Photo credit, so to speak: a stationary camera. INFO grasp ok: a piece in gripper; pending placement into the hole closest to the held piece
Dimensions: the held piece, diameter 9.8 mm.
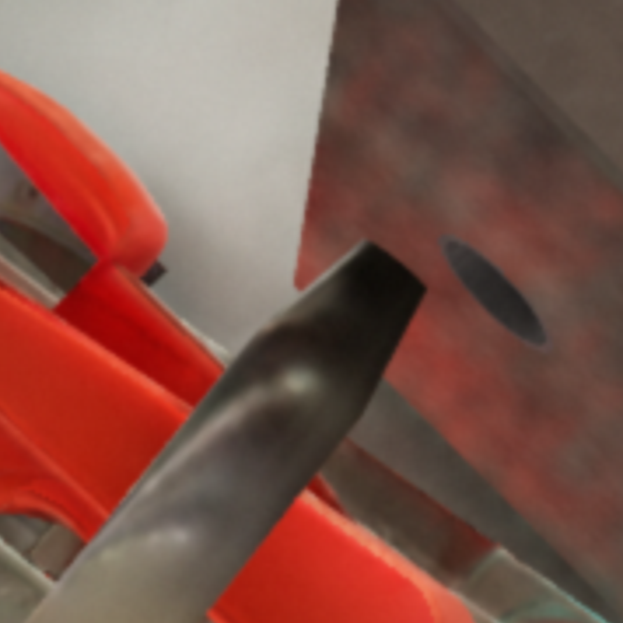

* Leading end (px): (395, 265)
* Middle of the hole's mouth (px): (495, 293)
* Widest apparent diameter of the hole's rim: 140 px
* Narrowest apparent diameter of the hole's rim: 35 px
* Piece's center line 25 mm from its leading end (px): (185, 531)
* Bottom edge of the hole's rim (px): (543, 345)
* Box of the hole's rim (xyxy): [445, 241, 546, 344]
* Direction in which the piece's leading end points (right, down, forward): [0.61, -0.79, 0.05]
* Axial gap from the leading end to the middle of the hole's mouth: 5.9 mm
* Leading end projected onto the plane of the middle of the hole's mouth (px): (450, 211)

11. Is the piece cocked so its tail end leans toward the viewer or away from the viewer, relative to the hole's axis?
Away

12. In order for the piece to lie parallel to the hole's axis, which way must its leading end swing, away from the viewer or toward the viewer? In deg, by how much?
Away, 5.1 degrees

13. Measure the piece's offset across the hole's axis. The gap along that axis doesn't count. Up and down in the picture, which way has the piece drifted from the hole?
Up

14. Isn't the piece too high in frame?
Yes

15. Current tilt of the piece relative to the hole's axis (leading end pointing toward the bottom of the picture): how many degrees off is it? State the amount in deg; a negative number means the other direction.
-7.7

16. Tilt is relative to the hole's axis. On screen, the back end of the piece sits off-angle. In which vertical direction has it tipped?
Down

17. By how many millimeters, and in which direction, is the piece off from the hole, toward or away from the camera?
7.2 mm toward the camera

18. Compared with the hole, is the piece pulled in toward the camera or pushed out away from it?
Pulled in
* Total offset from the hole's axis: 9.9 mm
